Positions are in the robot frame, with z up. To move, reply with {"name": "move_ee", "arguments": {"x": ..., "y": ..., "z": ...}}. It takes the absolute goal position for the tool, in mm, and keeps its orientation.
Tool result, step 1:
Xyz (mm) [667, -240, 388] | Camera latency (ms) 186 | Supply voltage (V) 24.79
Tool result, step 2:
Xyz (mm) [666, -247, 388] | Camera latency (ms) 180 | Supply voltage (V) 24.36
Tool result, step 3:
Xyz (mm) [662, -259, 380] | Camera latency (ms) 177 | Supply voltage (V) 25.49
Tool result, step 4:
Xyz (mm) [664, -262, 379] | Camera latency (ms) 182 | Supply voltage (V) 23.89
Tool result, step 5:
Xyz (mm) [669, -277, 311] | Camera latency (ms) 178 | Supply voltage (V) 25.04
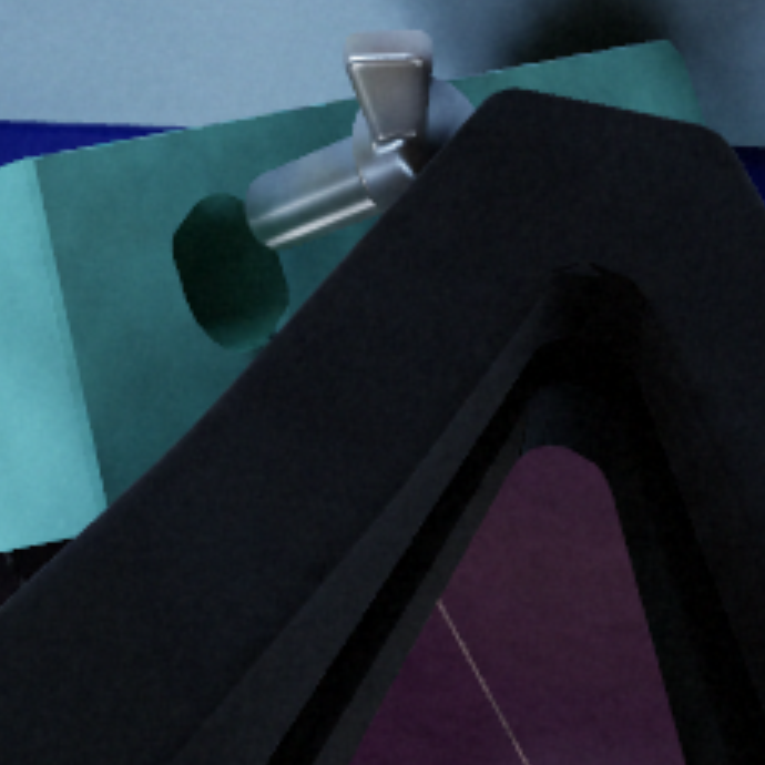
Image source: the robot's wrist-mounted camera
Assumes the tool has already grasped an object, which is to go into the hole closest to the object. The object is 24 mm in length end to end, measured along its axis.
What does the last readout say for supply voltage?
25.04 V
